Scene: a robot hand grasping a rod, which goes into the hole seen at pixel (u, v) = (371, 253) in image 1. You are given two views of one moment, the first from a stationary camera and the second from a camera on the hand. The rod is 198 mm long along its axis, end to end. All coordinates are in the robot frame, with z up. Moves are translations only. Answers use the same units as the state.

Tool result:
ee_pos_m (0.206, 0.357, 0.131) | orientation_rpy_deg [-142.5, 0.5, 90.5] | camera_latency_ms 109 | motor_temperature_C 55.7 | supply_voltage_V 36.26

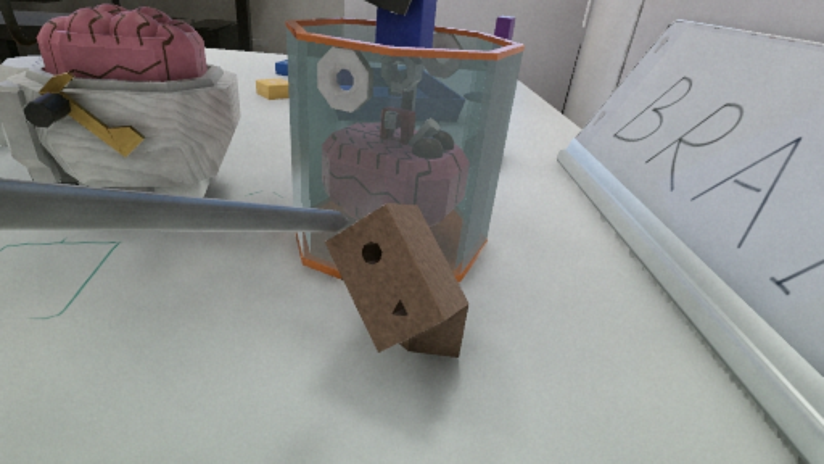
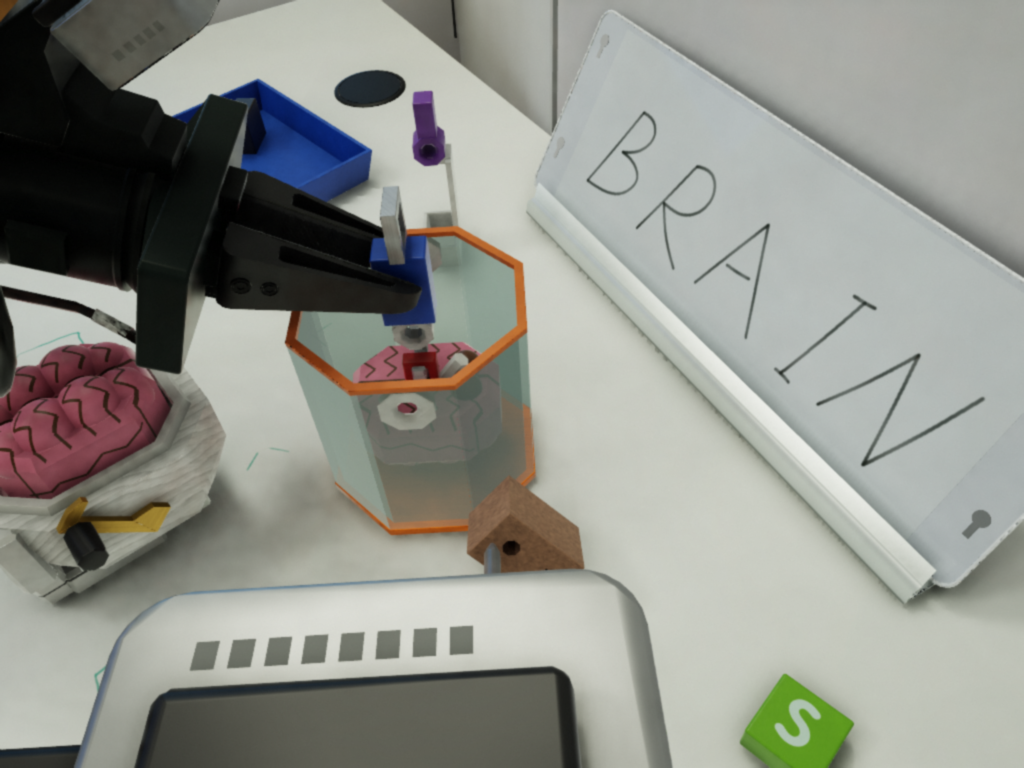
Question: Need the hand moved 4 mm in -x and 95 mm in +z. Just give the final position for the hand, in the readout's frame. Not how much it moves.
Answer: (0.202, 0.357, 0.226)
